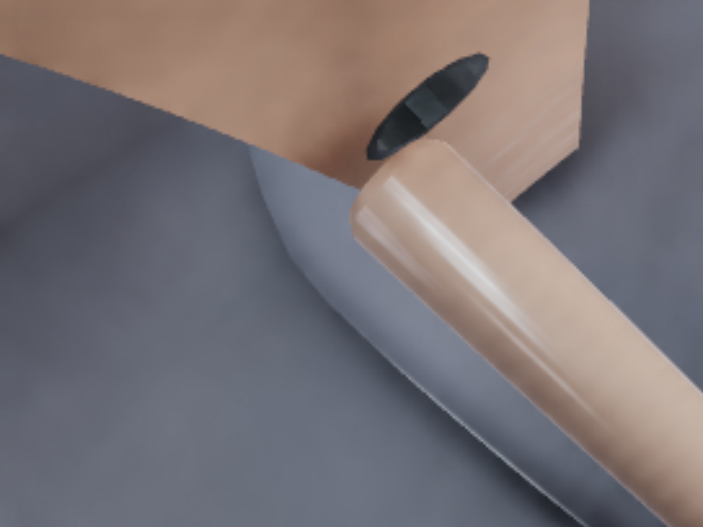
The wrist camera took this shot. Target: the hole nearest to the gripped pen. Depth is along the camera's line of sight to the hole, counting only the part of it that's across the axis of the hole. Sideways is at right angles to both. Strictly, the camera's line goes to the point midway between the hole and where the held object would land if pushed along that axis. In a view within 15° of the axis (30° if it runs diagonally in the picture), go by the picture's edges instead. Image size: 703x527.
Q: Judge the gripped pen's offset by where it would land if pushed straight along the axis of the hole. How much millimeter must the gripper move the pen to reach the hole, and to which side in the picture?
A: 6 mm to the right

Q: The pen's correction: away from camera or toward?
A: Away from the camera.

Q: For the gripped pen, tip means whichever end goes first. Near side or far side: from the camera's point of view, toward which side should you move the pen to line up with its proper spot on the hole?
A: Far side

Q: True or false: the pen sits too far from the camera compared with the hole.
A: False

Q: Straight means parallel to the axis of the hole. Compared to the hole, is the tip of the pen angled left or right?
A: Left.

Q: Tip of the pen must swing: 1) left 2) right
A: 2

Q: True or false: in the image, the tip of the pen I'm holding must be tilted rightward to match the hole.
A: True
